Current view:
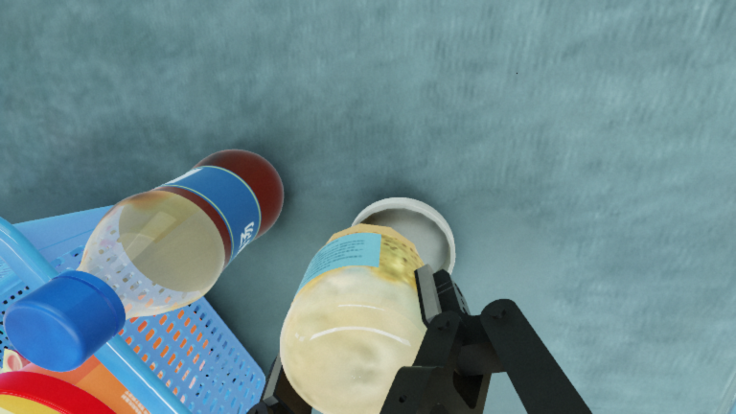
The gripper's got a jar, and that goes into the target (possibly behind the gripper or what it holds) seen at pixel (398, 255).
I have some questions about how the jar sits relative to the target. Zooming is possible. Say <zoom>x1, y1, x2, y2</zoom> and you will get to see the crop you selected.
<zoom>190, 84, 520, 414</zoom>
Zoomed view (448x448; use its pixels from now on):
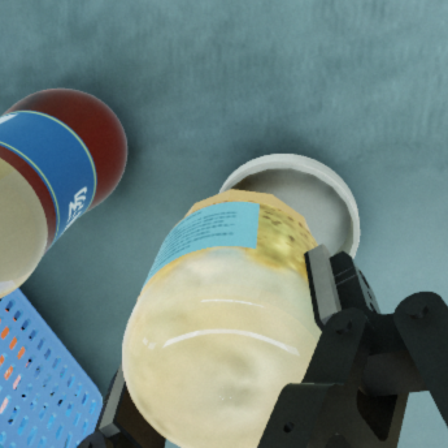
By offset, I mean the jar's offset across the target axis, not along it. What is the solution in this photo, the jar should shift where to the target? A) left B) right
B
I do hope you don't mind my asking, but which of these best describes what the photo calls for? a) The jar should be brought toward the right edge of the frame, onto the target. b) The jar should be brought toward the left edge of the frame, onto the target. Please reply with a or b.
a
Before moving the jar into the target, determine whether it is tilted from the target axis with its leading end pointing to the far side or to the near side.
Far side
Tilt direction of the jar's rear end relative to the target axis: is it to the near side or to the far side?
Near side
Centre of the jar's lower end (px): [243, 258]
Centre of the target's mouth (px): [283, 232]
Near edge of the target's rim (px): [298, 169]
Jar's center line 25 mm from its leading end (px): [239, 291]
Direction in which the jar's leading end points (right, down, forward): [0.06, -0.32, 0.95]
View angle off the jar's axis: 29°
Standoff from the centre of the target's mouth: 26.8 mm
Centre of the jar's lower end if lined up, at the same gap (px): [277, 263]
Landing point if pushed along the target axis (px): [252, 228]
